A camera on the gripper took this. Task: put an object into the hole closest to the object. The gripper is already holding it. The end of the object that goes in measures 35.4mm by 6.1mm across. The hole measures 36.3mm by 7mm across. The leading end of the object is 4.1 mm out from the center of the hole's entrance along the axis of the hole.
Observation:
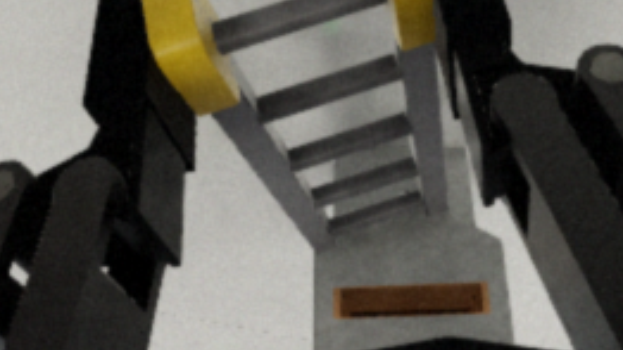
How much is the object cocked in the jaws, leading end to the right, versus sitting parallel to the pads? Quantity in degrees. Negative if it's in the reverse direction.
+0.5
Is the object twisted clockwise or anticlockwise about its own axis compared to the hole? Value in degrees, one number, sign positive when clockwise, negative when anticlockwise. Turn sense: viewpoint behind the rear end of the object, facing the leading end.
-14.9
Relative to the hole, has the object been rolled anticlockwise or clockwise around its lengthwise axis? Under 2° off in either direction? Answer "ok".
Anticlockwise
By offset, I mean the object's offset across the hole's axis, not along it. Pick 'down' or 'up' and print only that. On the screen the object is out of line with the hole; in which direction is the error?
up
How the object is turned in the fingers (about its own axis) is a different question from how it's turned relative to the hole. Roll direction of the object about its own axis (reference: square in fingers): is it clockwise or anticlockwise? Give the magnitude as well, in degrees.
7.6° anticlockwise
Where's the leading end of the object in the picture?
(382,228)
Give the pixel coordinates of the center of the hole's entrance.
(411,300)
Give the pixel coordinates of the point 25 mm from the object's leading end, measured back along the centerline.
(371,200)
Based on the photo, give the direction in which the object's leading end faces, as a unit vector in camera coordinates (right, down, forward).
[0.12, 0.51, 0.85]
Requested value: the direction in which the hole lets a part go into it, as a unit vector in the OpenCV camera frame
[0.05, 0.51, 0.86]
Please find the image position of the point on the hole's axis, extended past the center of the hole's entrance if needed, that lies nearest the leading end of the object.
(411,297)
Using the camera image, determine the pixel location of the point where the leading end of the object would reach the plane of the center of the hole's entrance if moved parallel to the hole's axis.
(383,231)
